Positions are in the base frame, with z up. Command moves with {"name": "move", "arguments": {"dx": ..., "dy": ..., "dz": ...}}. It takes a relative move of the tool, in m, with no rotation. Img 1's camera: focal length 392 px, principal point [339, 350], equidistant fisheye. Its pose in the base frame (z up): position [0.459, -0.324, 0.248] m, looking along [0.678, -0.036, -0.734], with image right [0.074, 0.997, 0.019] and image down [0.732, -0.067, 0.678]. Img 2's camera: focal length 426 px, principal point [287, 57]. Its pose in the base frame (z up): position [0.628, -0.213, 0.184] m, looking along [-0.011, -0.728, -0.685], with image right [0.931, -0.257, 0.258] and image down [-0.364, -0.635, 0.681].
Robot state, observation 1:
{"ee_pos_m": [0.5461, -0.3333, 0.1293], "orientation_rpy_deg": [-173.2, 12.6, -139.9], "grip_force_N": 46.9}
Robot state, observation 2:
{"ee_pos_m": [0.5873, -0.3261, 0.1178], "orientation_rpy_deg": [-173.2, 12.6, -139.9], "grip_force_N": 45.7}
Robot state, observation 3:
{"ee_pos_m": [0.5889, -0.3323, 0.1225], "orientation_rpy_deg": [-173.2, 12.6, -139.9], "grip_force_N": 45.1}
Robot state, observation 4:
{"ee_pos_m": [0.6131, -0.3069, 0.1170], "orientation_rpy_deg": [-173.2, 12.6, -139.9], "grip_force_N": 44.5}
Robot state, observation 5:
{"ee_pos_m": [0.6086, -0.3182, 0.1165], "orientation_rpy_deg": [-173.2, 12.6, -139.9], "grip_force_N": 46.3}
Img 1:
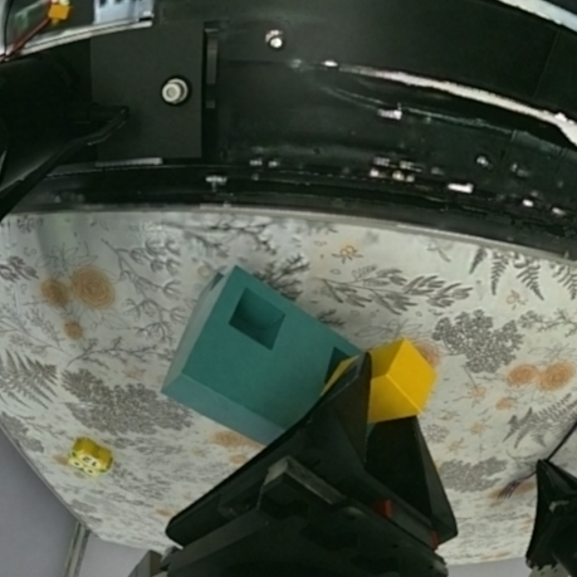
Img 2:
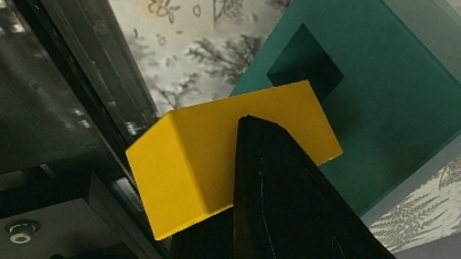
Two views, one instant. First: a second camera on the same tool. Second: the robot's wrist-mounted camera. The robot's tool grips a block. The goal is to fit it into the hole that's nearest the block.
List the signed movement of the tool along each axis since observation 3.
[0.0197, 0.0141, -0.0060]
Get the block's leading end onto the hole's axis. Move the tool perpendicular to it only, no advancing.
{"name": "move", "arguments": {"dx": -0.0005, "dy": 0.0081, "dz": -0.0176}}
